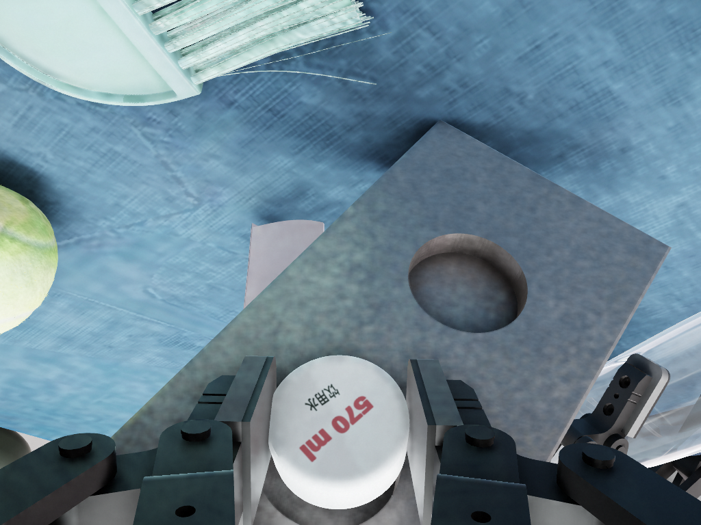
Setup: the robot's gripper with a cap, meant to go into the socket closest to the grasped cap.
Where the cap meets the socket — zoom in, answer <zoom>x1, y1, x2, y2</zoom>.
<zoom>200, 255, 470, 525</zoom>
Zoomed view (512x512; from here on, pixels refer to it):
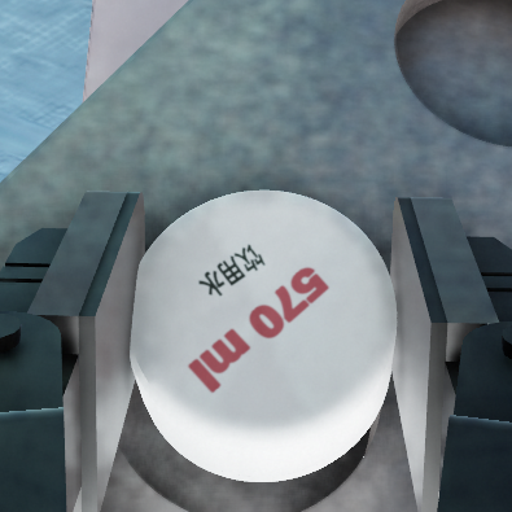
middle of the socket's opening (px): (244, 379)
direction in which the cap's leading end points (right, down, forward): [0.03, 0.58, 0.81]
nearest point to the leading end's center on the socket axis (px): (247, 364)
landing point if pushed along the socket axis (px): (261, 373)
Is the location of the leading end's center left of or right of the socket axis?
right
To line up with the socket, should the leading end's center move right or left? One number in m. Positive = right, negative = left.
-0.0021
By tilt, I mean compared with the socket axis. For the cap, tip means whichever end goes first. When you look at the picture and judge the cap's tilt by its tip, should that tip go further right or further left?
The tip should go further left.
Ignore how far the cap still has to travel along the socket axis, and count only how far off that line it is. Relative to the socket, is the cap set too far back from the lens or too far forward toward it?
Too far back from the lens, 1.2 mm.
